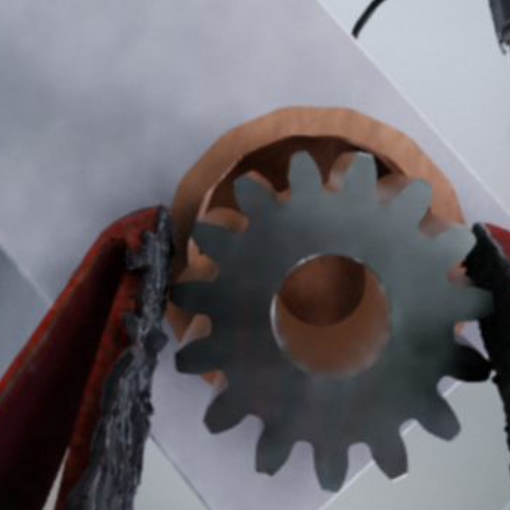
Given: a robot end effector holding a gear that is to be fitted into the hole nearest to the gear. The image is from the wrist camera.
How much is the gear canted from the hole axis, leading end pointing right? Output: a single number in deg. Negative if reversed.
0

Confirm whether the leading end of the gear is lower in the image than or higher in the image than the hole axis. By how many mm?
Lower, 2.3 mm

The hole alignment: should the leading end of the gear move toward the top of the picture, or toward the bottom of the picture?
Up

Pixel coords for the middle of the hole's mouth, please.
(315, 262)

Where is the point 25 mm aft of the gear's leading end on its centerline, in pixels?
(331, 314)

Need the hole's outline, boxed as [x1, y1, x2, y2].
[188, 134, 442, 395]

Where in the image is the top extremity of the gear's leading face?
(319, 150)

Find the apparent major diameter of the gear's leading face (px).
262 px

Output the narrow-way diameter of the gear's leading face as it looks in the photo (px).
250 px

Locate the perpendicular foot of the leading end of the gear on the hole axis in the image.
(315, 264)

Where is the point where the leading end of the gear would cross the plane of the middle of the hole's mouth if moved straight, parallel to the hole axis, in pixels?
(319, 276)

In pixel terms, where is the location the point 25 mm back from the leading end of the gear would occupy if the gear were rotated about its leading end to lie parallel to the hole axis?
(333, 320)
